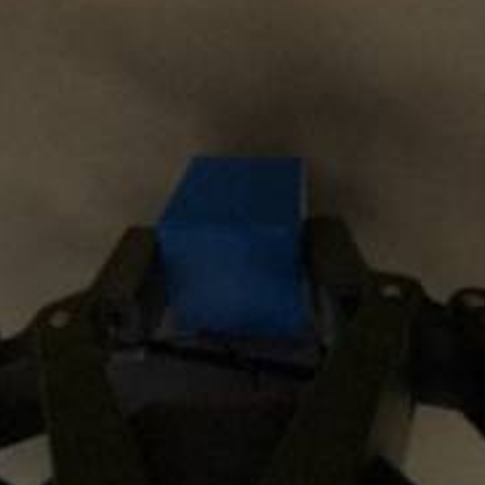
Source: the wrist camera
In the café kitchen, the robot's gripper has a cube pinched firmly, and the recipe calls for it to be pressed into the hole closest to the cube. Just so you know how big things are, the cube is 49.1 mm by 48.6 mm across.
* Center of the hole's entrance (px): [248, 288]
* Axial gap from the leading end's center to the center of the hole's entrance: 3.4 mm
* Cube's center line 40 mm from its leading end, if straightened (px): [242, 204]
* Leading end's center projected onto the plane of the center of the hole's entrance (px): [247, 291]
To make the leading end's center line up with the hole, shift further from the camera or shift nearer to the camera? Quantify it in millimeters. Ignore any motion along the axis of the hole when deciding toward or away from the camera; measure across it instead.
Further, 2.0 mm
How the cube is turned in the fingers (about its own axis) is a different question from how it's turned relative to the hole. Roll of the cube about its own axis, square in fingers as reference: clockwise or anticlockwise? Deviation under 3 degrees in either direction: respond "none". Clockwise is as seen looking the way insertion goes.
Clockwise
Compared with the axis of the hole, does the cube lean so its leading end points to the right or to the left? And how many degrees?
Right, 1 degree
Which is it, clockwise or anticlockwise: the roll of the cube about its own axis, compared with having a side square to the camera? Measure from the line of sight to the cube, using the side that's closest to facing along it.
Clockwise
